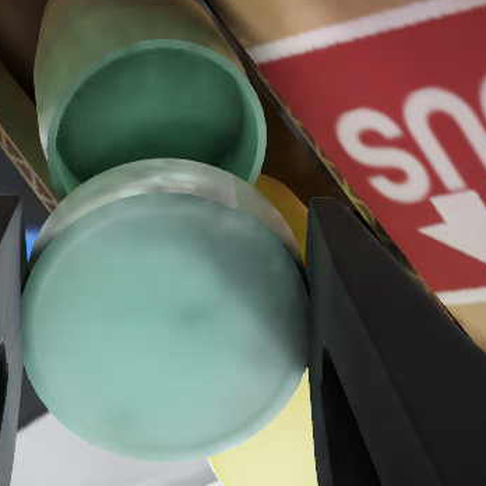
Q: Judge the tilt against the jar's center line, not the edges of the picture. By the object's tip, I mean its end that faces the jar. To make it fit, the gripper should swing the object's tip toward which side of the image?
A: Left
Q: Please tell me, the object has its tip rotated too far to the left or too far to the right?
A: Too far to the right.
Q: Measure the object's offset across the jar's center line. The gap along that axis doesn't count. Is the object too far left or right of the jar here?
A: left
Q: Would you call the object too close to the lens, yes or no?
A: No
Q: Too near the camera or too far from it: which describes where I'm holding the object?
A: Too far from it.
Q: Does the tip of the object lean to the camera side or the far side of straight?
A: It leans to the far side, by 5°.
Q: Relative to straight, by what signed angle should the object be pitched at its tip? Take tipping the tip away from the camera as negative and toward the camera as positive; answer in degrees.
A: +5°
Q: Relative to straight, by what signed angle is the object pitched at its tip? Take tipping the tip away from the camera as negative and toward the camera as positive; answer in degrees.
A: -5°
